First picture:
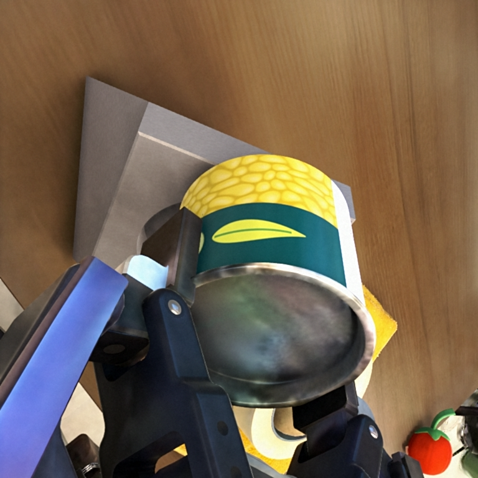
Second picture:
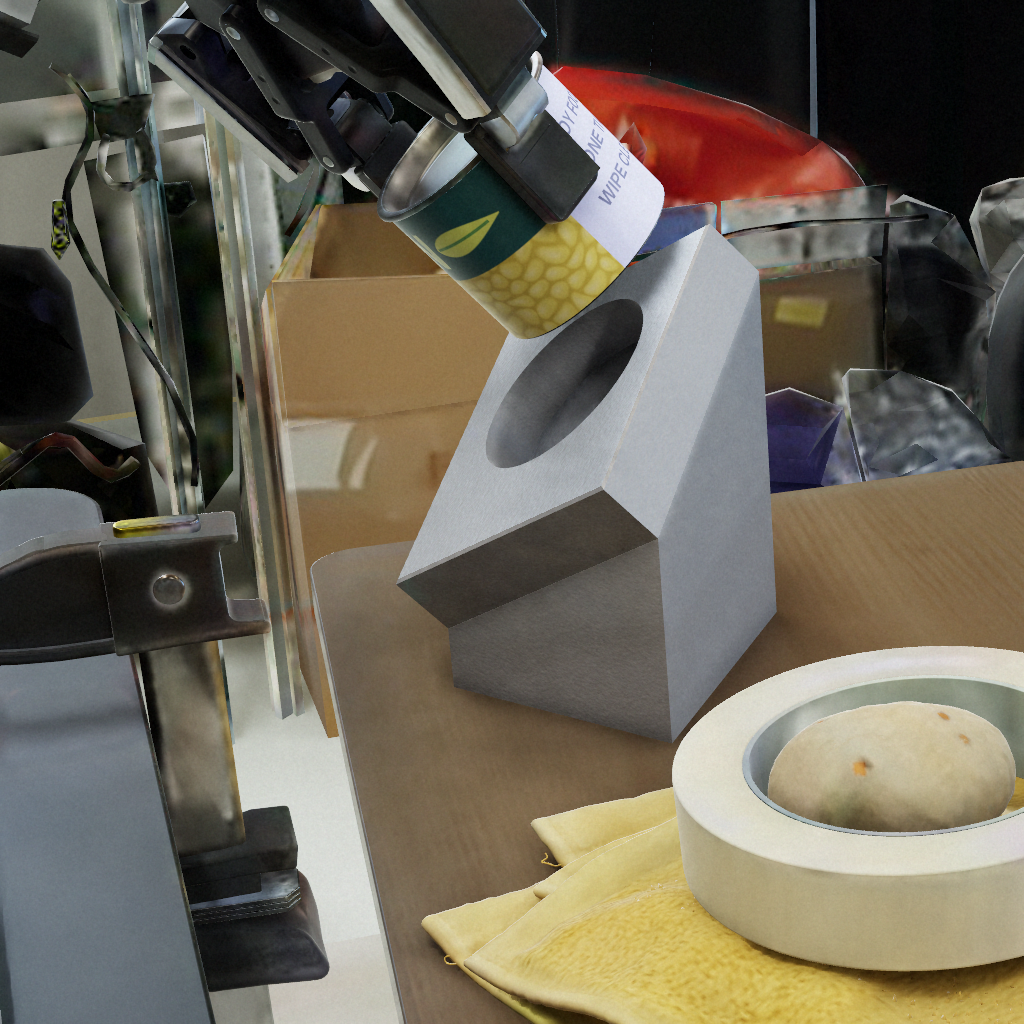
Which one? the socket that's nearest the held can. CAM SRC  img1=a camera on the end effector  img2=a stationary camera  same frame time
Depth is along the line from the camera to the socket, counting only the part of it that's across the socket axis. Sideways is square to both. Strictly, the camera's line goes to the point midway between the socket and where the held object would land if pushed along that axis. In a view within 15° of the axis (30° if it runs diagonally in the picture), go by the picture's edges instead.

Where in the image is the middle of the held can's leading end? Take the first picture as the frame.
(263, 226)
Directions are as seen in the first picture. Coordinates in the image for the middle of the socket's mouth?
(210, 257)
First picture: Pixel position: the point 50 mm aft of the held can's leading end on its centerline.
(261, 331)
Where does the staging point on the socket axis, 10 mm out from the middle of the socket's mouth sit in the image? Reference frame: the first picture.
(208, 274)
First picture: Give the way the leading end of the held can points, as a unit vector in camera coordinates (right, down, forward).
[0.05, -0.66, 0.75]
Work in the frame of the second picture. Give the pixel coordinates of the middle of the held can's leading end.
(587, 259)
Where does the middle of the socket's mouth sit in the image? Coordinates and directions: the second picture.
(563, 382)
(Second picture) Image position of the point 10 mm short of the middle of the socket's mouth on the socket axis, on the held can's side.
(539, 361)
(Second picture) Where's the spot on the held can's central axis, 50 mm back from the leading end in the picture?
(470, 146)
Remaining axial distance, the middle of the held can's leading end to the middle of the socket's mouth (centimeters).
1.30 cm
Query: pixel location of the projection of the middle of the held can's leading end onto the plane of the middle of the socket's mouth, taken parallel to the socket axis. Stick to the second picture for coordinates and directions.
(616, 287)
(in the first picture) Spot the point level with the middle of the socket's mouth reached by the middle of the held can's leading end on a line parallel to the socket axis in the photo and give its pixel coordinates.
(264, 204)
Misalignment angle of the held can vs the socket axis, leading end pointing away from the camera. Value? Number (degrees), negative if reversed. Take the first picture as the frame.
1.3
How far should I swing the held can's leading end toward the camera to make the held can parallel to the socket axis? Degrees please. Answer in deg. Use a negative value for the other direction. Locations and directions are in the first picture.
1.3
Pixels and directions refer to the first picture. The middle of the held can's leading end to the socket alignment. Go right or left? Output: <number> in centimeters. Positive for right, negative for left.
-1.99
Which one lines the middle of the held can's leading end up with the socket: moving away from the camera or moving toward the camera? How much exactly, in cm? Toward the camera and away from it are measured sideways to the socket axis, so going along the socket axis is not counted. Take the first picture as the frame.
away, 3.19 cm
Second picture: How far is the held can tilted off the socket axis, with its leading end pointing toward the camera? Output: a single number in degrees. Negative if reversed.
1.1
